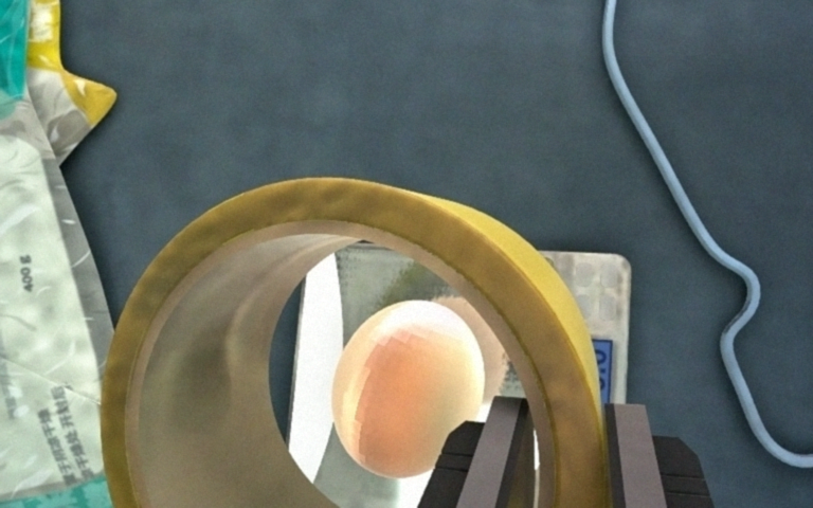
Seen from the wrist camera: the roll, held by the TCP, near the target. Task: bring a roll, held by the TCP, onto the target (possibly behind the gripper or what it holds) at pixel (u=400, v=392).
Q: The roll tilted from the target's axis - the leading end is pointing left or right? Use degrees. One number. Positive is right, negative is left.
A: 11
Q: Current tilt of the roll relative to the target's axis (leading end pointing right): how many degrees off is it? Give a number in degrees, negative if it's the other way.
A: 11
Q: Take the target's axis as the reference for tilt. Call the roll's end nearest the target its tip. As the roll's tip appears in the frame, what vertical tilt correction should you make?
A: Tip tilted down
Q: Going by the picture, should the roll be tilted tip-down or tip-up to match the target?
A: tip-down
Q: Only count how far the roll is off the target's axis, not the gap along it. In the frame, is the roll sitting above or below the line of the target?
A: Above
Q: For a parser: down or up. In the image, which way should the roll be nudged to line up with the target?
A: down
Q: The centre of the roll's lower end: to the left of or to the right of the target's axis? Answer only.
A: Right
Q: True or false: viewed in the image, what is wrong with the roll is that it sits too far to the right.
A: True
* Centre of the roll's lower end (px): (401, 384)
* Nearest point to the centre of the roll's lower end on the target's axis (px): (392, 399)
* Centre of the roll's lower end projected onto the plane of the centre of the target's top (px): (408, 378)
